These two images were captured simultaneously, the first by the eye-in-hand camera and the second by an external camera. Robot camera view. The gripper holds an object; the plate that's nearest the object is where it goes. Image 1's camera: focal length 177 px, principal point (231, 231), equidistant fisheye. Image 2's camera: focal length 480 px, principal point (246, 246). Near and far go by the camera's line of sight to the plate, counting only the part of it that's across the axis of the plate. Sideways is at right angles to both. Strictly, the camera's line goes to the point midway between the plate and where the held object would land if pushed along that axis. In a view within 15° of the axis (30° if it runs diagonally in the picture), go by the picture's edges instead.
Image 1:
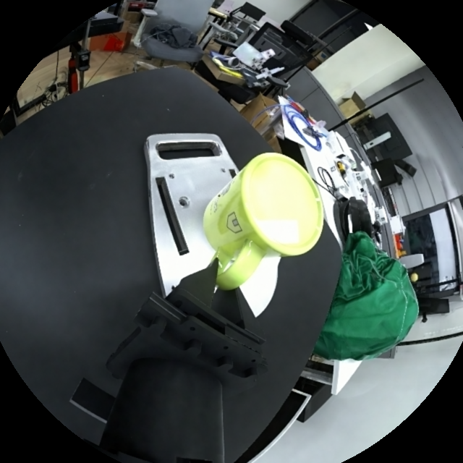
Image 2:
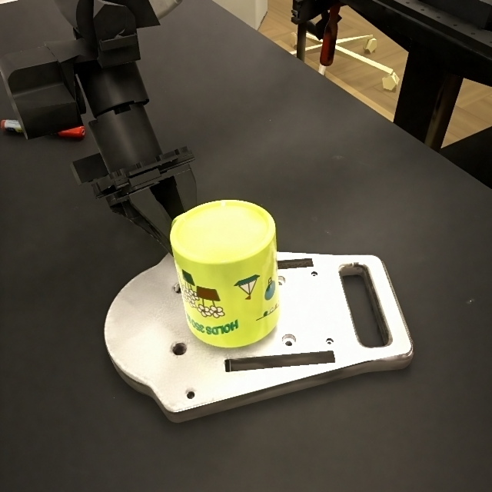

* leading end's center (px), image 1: (237, 224)
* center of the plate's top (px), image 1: (216, 218)
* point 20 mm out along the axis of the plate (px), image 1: (224, 212)
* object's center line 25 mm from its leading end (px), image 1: (247, 220)
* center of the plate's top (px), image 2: (252, 311)
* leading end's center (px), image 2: (233, 311)
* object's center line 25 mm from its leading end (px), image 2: (230, 292)
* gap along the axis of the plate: 18.5 mm
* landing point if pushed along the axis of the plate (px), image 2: (234, 323)
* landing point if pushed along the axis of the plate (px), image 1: (229, 228)
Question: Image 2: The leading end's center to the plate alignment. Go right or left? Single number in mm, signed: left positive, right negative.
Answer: -17.6
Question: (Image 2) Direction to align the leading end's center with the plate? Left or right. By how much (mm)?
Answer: 17.6 mm right
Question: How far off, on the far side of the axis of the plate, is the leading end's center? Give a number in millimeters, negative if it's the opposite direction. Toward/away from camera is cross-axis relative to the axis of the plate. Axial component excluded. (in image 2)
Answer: -12.5
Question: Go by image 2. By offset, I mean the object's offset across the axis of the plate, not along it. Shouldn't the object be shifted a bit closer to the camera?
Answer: No
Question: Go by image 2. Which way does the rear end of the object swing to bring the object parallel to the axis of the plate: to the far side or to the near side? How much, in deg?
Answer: 8.7 degrees to the near side
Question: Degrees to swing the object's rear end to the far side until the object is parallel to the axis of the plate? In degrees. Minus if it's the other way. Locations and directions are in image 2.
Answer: -8.7
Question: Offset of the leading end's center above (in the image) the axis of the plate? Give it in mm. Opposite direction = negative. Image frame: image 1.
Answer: -20.1
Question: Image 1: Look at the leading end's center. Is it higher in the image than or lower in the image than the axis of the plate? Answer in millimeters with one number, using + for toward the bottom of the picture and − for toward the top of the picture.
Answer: 20.1
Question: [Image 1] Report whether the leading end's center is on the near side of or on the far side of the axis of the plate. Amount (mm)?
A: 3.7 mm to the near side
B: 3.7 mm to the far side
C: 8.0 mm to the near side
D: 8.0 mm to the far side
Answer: D
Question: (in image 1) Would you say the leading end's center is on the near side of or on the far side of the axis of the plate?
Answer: far side
